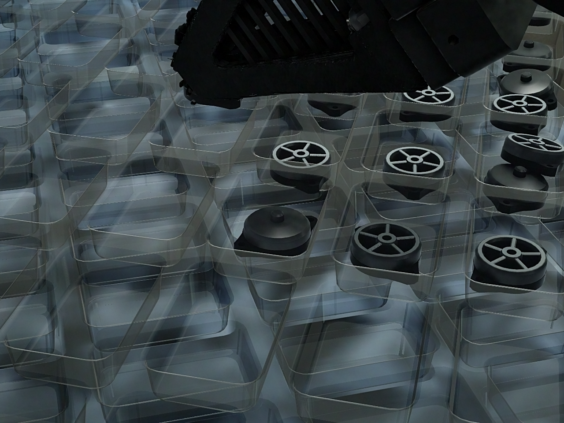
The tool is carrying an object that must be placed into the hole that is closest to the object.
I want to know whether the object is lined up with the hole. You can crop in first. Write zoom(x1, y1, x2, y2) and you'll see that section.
zoom(110, 0, 370, 260)
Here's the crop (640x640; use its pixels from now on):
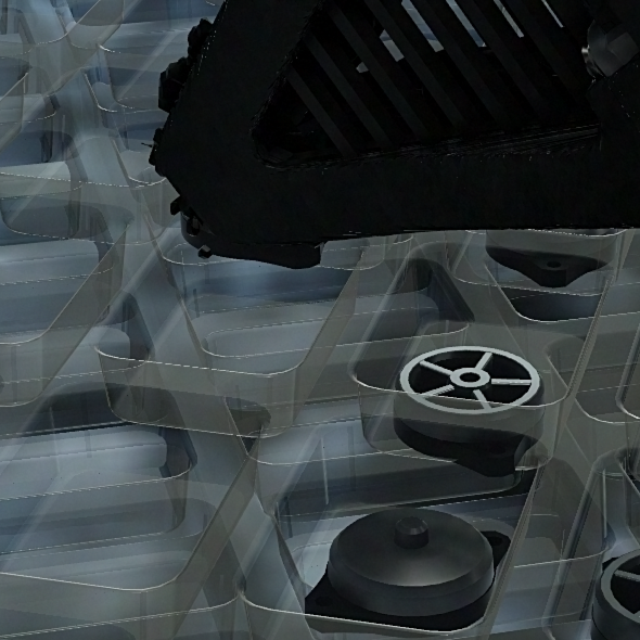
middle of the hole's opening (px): (234, 290)
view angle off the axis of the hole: 64°
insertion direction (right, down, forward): [-0.01, 0.86, 0.52]
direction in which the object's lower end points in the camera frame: [-0.01, 0.86, 0.51]
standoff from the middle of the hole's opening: 13 mm
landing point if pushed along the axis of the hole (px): (260, 323)
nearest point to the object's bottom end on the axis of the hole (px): (231, 195)

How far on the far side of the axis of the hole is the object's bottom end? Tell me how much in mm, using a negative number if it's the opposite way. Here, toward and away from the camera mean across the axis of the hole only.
-10

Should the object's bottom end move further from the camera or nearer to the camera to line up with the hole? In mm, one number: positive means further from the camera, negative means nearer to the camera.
+10

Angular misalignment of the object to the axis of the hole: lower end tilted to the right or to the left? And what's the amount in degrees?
0°

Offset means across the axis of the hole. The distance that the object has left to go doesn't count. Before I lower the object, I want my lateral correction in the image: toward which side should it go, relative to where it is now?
The left.

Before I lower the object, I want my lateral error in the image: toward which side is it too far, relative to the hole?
The right.
